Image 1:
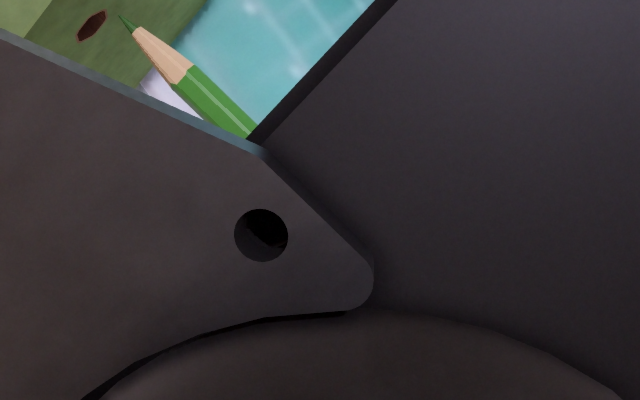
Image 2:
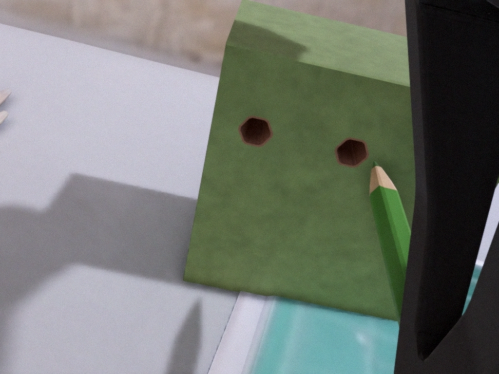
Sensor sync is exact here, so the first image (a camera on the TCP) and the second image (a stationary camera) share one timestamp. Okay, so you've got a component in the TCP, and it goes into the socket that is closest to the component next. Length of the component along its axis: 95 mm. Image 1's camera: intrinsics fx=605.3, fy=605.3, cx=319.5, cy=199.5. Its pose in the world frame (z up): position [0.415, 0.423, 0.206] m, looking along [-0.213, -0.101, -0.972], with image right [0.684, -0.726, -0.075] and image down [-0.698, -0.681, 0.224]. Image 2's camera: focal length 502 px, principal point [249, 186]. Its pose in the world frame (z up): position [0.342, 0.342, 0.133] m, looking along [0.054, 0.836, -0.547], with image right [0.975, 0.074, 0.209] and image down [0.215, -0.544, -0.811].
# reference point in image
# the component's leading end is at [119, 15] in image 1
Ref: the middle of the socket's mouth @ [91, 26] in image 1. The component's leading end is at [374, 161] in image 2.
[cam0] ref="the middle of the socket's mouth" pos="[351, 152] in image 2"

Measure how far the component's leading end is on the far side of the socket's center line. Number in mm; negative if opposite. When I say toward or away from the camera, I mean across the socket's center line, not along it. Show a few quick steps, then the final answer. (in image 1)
Image 1: leading end at [119, 15], socket at [91, 26]
Image 2: leading end at [374, 161], socket at [351, 152]
Let g be the gap along the axis, d the offset away from image 1's camera, and s the offset downward in image 1
s ≈ -6.1 mm
In image 1 it looks 2.4 mm out along the axis: 0.94 g + 0.33 d + 0.01 s = 2.4
In image 2 it looks 5.9 mm across the axis (right is positive): -0.67 d - 0.75 s = 5.9
Solving: g = 3.3 mm, d = -2.0 mm
Final answer: -2.0
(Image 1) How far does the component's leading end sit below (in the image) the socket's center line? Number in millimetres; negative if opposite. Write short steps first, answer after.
Leading end at [119, 15], socket at [91, 26]
Gap along the axis ≈ 3.3 mm
Pushed straight in, it lands at [107, 4]
Its miss has a component of 26.8 px up in the image
Scale that way ≈ 4.41 px/mm
Offset = 26.8 / 4.41 = 6.1 mm
Final answer: -6.1
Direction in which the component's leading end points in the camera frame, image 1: [-0.72, -0.69, -0.08]
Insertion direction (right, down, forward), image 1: [-0.73, -0.68, -0.10]
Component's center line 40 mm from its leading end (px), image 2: [397, 247]
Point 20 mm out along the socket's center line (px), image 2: [358, 189]
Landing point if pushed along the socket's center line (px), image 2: [372, 156]
